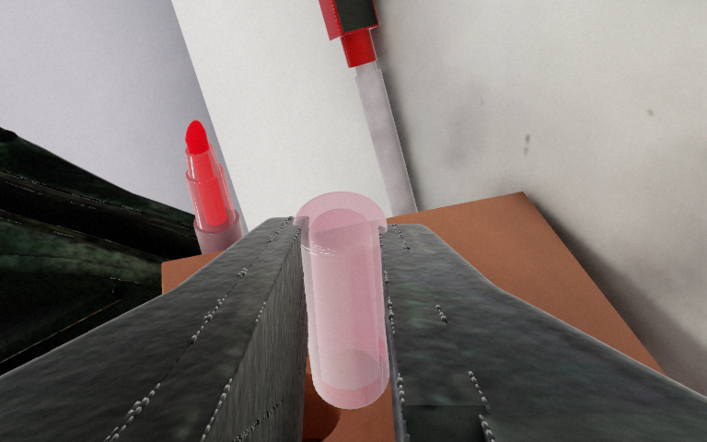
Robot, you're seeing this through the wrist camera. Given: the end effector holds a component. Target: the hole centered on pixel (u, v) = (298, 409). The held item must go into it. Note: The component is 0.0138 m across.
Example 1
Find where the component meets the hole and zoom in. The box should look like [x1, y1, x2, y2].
[180, 112, 510, 442]
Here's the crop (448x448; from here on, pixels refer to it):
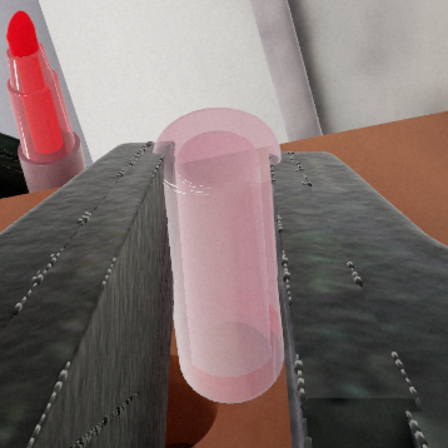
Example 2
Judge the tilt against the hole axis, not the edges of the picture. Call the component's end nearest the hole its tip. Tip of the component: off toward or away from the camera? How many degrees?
Away, 3.8°
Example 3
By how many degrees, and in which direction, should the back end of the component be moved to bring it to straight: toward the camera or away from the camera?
3.8°, away from the camera
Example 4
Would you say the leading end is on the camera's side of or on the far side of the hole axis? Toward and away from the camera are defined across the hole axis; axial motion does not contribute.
far side
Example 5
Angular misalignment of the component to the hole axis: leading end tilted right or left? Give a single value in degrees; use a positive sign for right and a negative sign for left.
0.5
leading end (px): (231, 355)
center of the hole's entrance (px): (160, 403)
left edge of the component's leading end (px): (179, 363)
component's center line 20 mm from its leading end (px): (224, 263)
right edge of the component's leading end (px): (282, 348)
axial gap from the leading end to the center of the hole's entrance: 3.6 mm
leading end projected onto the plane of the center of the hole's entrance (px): (232, 371)
